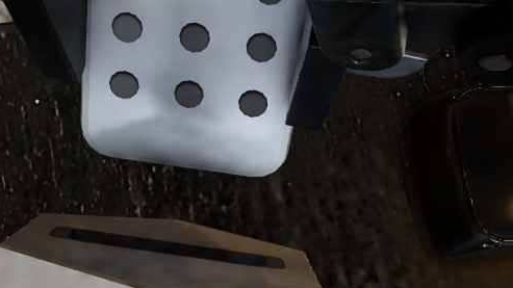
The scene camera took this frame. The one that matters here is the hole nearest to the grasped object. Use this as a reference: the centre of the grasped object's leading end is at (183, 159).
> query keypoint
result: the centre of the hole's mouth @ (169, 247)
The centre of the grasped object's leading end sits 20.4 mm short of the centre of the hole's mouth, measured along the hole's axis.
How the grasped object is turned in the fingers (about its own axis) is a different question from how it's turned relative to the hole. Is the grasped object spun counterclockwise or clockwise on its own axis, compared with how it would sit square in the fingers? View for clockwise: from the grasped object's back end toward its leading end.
Counterclockwise

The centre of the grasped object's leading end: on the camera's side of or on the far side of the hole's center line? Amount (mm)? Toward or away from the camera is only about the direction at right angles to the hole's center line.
1.9 mm to the camera's side

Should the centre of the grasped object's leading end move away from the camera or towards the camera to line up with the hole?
Away

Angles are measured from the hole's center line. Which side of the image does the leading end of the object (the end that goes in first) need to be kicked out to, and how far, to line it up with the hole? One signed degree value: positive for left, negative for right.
2°

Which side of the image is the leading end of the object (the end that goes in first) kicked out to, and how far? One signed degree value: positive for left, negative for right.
-2°

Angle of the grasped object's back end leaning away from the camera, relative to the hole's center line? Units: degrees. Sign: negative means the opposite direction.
-24

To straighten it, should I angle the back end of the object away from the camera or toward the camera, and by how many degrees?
Away from the camera, 24 degrees

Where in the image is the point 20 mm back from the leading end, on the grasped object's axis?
(192, 74)

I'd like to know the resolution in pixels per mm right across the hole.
4.5

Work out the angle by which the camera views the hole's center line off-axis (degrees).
78

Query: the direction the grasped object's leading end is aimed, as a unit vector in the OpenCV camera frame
[-0.14, 0.82, 0.56]

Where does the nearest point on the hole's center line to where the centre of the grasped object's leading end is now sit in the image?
(182, 158)

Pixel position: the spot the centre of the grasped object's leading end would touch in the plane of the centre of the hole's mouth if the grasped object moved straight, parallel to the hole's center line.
(171, 249)
